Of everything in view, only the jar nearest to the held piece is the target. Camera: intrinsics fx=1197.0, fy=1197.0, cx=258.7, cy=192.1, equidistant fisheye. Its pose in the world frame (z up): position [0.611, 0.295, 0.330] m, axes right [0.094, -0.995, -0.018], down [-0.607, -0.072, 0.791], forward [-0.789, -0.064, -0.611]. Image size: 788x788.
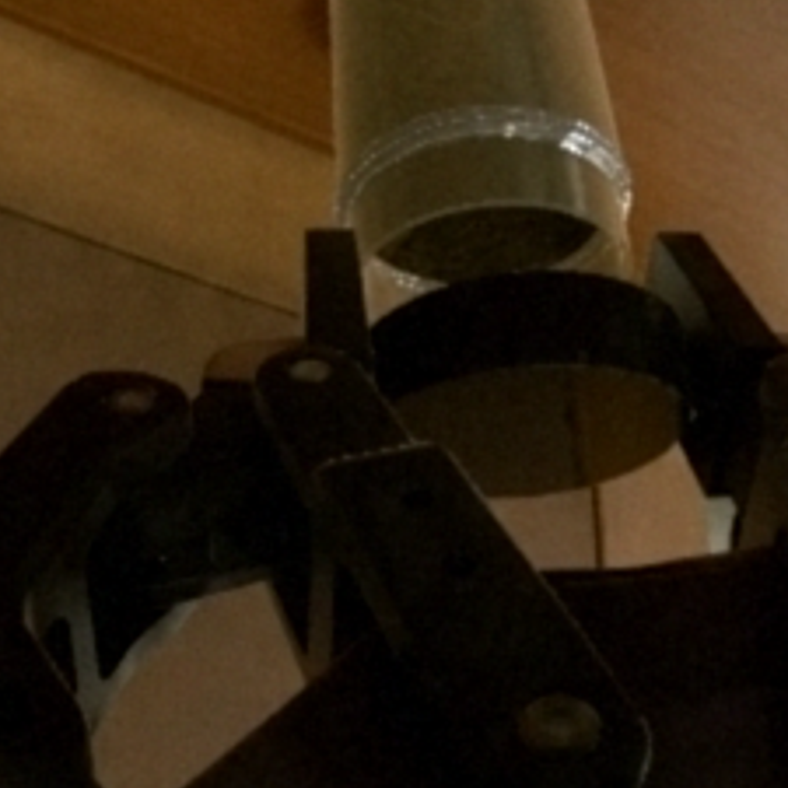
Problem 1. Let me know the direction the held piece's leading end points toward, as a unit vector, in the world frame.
[0.04, 0.00, -1.00]

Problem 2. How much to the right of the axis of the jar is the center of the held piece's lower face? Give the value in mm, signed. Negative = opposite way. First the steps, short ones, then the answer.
Leading end at (518, 356), jar at (492, 286)
Gap along the axis ≈ 11.5 mm
Pushed straight on, it lands at (510, 285)
Its miss has a component of 17.9 px to the right
Scale that way ≈ 7.1 px/mm
Offset = 17.9 / 7.1 = 2.5 mm
Final answer: 2.5

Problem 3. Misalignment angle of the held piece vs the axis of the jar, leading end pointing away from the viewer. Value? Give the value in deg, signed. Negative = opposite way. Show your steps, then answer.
Leading end at (518, 356)
10 mm back along its center line: (524, 423)
If it were straight, that would be at (525, 422)
The difference has a component of 1.2 px away from the viewer
At about 3.34 px/mm, that's 1.2 / 3.34 = 0.4 mm
Its back end leans asin(0.4 / 10) = 2° that way, so its leading end points toward the viewer
Final answer: -2

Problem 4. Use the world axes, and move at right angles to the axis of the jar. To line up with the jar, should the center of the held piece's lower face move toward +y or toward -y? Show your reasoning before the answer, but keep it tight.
Move to the right ≈ -2.5 mm, along [0.32, -0.95, 0.00]
Move away from the viewer ≈ -0.2 mm, along [-0.95, -0.32, 0.00]
y: -2.5 × -0.95 + -0.2 × -0.32 = 2.4 mm
Final answer: +y

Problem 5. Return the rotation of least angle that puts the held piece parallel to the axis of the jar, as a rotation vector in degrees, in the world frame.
[0, 2, 0]

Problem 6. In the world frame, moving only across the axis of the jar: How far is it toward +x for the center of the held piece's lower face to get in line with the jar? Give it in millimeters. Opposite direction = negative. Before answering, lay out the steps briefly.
Move to the right ≈ -2.5 mm, along [0.32, -0.95, 0.00]
Move away from the viewer ≈ -0.2 mm, along [-0.95, -0.32, 0.00]
x: -2.5 × 0.32 + -0.2 × -0.95 = -0.6 mm
Final answer: -0.6

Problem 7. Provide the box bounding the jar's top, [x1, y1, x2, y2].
[349, 199, 633, 357]

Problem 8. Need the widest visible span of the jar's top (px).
285 px

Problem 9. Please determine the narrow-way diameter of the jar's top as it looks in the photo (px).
155 px

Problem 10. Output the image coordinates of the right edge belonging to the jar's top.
(634, 268)

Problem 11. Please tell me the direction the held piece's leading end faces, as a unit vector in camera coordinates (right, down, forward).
[0.02, -0.81, 0.58]

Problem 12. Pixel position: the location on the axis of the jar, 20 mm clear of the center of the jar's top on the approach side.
(505, 413)

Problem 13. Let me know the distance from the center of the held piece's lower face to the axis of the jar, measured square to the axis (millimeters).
2.5 mm
